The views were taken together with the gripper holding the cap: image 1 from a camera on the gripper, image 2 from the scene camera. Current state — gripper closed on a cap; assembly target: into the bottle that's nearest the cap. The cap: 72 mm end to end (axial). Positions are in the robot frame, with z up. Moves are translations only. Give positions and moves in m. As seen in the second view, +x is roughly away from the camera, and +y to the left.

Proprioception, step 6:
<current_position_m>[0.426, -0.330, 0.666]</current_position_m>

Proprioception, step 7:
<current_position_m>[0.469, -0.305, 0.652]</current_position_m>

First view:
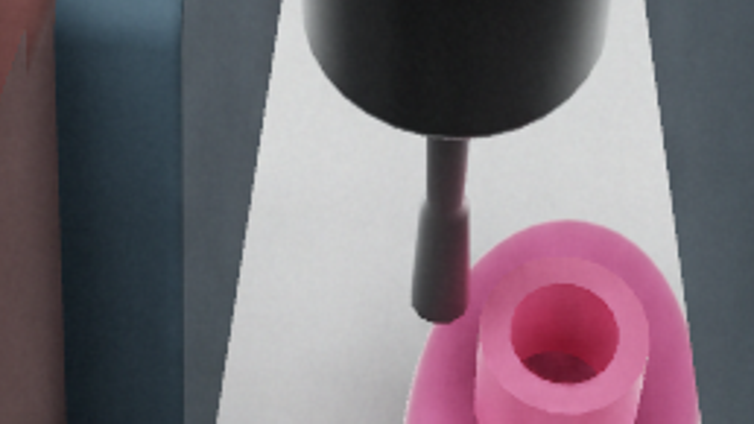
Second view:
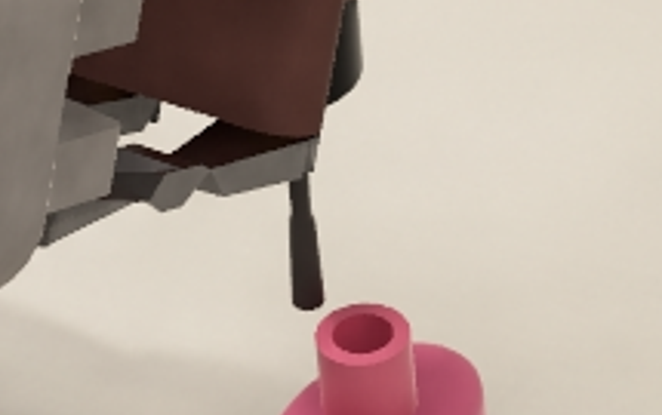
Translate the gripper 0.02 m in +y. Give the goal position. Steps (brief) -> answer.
Now at [0.469, -0.305, 0.652]
Move by [0.000, 0.020, 0.000]
x: 0.469 + 0.000 = 0.469
y: -0.305 + 0.020 = -0.285
z: 0.652 + 0.000 = 0.652
Answer: [0.469, -0.285, 0.652]

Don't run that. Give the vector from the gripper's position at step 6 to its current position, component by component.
[0.043, 0.025, -0.014]

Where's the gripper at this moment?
[0.469, -0.305, 0.652]
